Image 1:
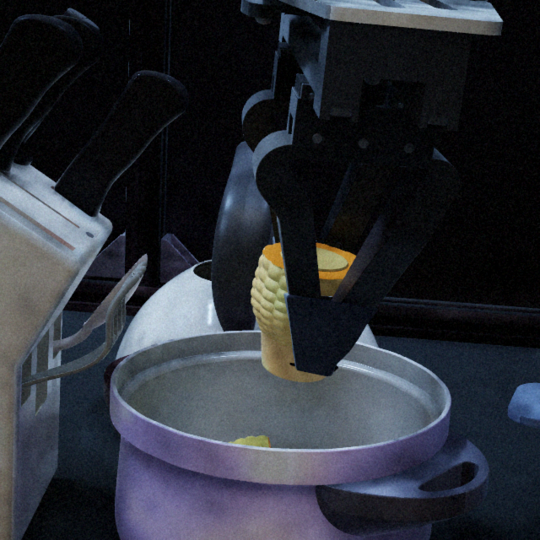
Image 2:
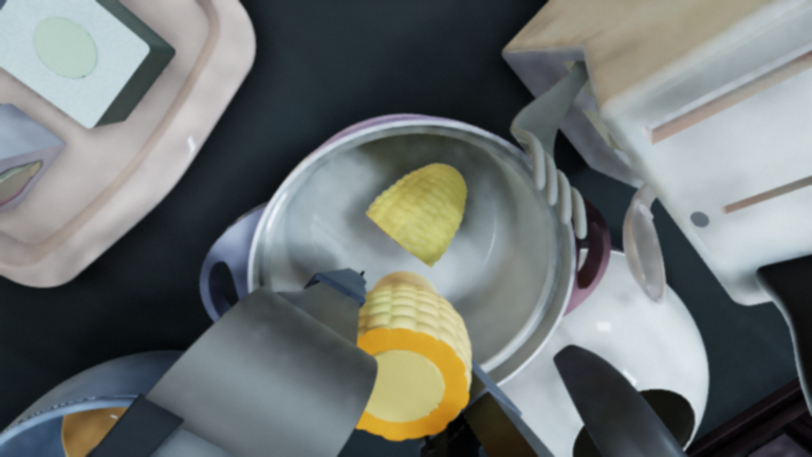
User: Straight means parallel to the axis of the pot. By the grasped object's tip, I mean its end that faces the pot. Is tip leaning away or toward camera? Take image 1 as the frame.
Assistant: away
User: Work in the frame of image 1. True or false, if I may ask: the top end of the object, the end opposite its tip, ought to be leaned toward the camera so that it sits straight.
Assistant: False
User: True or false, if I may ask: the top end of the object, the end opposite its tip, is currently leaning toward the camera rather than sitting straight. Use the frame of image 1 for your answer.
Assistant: True
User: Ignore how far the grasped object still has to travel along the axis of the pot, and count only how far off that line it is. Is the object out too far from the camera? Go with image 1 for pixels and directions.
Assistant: No
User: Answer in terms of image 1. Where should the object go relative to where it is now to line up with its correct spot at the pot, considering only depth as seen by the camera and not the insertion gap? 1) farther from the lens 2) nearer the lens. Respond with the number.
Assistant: 1
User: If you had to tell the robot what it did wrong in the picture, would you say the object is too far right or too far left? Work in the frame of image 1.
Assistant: I'd say it's too far right.
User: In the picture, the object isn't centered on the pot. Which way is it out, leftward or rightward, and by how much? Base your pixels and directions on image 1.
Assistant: Rightward, 4.3 mm
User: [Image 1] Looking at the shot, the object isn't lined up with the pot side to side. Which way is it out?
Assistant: Right
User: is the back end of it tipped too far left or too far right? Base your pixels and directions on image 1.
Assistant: right
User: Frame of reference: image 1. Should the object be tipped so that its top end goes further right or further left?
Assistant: left
